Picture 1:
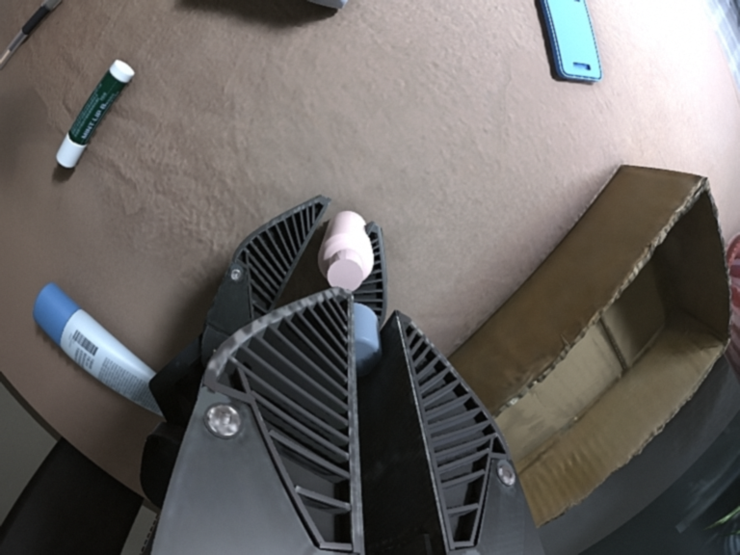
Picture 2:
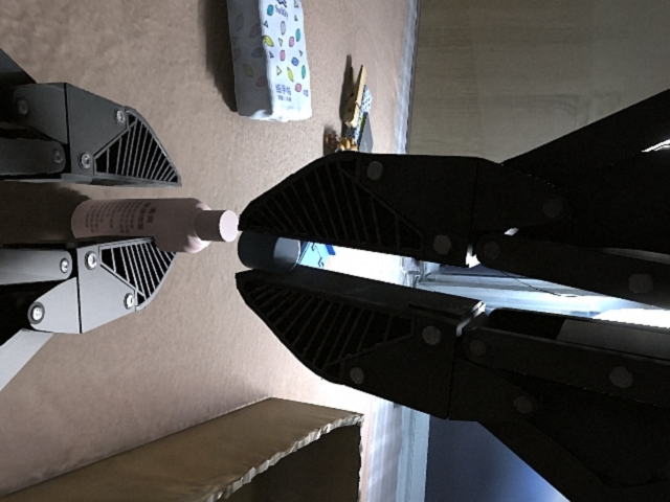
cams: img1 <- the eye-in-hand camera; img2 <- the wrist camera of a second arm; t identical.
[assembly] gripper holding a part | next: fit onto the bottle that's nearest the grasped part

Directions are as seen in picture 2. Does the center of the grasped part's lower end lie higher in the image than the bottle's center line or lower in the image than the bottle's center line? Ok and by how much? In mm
7 mm lower
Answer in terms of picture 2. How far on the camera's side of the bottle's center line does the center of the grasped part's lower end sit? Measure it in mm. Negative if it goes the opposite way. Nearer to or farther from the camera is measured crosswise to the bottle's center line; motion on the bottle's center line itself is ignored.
6
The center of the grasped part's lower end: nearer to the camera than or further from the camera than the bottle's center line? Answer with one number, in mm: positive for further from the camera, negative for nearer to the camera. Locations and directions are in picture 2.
-6
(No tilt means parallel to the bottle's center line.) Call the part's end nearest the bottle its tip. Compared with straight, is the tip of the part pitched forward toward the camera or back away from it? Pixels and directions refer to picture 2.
The tip is pitched back away from the camera.
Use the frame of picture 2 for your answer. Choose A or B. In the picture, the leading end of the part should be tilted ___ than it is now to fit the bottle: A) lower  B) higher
A
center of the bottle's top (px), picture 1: (345, 276)
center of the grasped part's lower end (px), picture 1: (351, 322)
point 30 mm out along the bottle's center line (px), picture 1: (343, 321)
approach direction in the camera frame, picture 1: [-0.05, -0.35, 0.93]
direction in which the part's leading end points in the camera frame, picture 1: [-0.06, -0.51, 0.86]
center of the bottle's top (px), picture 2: (229, 226)
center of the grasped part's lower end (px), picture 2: (252, 245)
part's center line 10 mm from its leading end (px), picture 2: (275, 249)
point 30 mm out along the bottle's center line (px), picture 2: (302, 227)
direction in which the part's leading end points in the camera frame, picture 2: [-0.84, -0.14, 0.53]
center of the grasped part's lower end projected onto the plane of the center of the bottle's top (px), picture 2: (217, 244)
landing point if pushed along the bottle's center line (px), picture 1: (351, 301)
